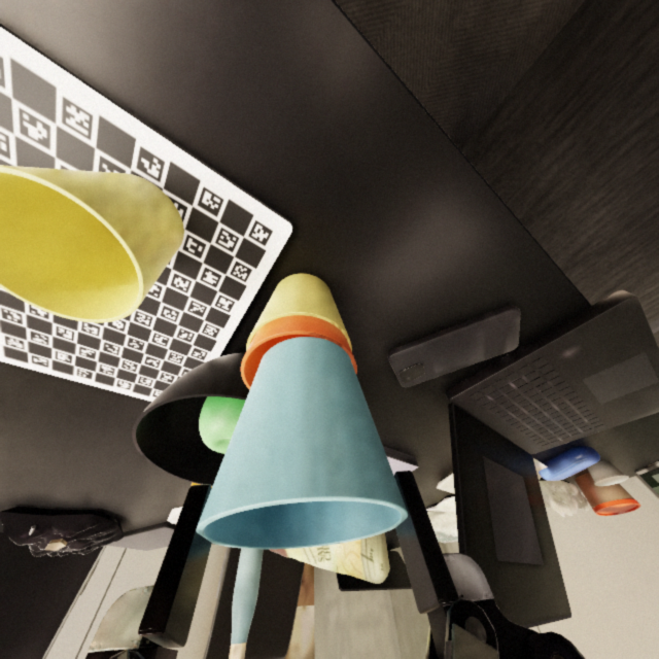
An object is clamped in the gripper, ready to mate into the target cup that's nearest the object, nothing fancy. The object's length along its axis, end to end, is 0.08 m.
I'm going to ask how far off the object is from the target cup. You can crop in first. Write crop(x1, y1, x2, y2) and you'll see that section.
crop(130, 160, 500, 530)
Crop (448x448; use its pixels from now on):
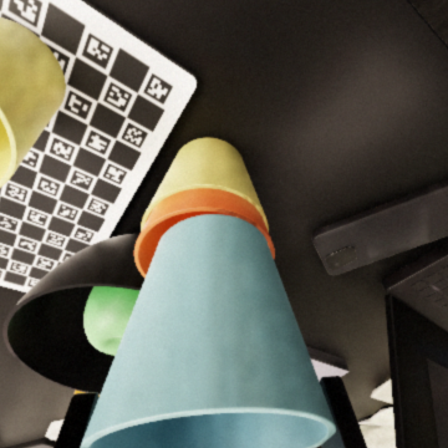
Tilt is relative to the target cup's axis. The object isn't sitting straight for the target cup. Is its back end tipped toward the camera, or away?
Away
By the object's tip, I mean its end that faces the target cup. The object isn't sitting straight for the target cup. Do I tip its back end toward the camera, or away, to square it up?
Toward
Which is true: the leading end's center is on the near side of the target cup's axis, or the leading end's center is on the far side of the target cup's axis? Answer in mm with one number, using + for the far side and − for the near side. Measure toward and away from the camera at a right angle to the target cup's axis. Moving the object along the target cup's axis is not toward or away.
-11
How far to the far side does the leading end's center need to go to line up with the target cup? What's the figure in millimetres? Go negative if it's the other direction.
11
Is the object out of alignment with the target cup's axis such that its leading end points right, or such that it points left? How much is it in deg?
1° left
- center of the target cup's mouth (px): (206,261)
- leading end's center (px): (213,252)
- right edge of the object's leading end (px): (267,252)
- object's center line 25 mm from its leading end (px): (213,294)
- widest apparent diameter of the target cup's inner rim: 131 px
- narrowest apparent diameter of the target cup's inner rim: 86 px
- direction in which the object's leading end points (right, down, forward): [-0.07, -0.65, 0.76]
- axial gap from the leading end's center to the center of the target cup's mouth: 4 mm
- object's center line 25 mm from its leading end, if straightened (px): (213,293)
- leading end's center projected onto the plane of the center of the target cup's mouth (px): (213,247)
